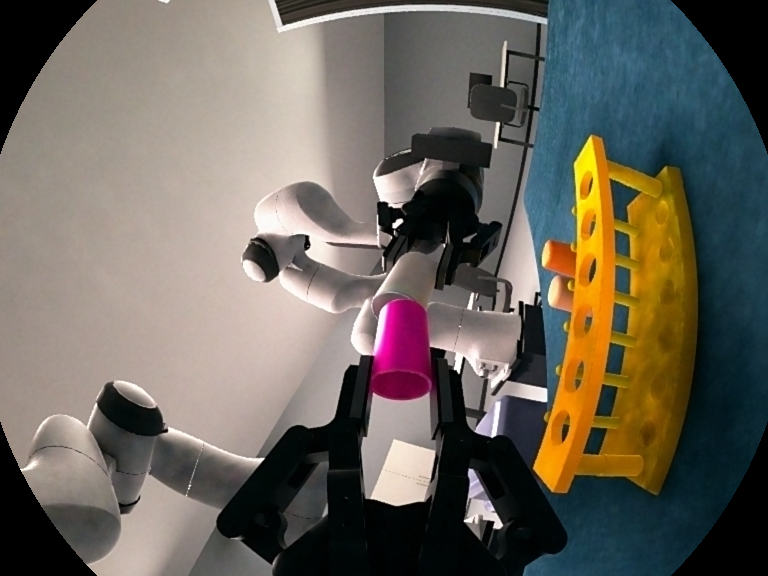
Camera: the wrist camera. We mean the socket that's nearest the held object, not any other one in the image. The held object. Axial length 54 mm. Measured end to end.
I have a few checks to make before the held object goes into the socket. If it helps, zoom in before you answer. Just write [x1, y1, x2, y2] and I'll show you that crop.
[320, 260, 490, 430]
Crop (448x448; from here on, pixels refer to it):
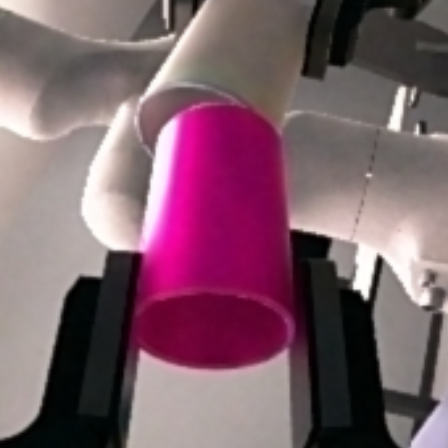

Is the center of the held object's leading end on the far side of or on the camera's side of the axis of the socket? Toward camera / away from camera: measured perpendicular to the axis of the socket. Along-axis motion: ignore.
camera's side

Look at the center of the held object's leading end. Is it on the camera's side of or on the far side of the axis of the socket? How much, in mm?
camera's side, 6.3 mm

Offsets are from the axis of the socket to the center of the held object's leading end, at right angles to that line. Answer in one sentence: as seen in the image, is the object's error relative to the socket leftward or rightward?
Its error is rightward.

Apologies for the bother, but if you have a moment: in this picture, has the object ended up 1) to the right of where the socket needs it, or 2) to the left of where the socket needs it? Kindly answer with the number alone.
1

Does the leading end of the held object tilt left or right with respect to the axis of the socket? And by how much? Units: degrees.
left, 15°

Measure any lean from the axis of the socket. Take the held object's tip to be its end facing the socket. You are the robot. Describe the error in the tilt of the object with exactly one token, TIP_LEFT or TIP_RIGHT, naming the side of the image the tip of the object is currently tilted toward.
TIP_LEFT

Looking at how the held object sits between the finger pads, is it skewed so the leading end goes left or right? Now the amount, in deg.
0°
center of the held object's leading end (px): (220, 140)
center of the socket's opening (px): (202, 138)
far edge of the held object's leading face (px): (205, 176)
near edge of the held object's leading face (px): (237, 100)
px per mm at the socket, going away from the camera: 2.7
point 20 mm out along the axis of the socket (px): (176, 197)
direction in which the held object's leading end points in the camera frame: [0.07, -0.65, 0.75]
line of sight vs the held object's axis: 46°
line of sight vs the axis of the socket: 48°
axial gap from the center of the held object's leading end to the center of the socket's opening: 3.8 mm
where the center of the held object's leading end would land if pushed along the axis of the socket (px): (225, 129)
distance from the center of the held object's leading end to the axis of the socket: 7.6 mm
